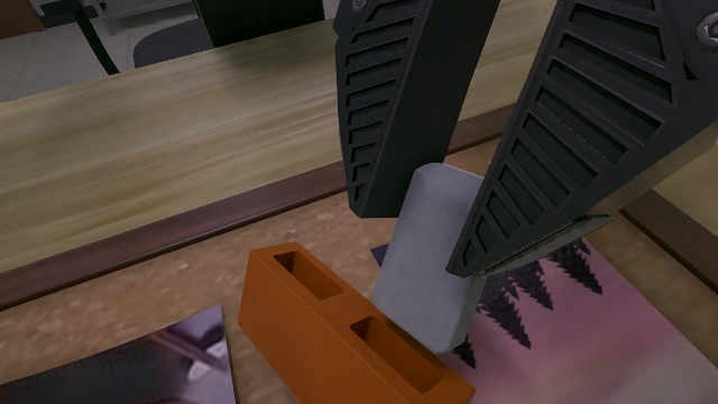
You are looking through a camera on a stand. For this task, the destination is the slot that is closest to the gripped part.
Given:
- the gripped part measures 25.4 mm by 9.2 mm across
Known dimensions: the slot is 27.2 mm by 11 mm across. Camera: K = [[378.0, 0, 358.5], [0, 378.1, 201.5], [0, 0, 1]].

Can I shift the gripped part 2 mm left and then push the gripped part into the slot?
Not yet. Swing the gripped part's rear end 5.7° toward the camera, pivoting on its leading end. Turn it 2.1° counterclockwise, as seen from its rear end. Then make that move, and push it straight in.
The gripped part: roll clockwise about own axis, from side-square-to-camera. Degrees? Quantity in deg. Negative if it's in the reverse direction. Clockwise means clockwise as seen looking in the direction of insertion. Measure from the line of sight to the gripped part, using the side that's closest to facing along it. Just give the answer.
28.1
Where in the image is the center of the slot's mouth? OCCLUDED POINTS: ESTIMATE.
[394, 350]
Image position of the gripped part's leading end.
[412, 326]
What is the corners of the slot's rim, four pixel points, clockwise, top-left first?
[347, 326], [373, 314], [446, 376], [422, 395]
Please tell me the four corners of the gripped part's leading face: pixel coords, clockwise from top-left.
[369, 305], [390, 299], [459, 348], [439, 359]
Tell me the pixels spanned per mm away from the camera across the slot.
2.4
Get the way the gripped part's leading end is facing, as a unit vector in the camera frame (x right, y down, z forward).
[-0.26, 0.93, 0.25]
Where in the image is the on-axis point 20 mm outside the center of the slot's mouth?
[417, 289]
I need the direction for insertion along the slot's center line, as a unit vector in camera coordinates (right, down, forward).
[-0.25, 0.91, 0.34]
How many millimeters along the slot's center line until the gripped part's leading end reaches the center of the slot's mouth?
9 mm
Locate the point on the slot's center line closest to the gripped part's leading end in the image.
[404, 323]
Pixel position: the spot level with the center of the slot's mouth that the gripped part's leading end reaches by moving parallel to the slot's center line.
[402, 353]
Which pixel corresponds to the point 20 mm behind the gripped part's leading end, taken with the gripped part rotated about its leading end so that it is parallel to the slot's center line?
[436, 261]
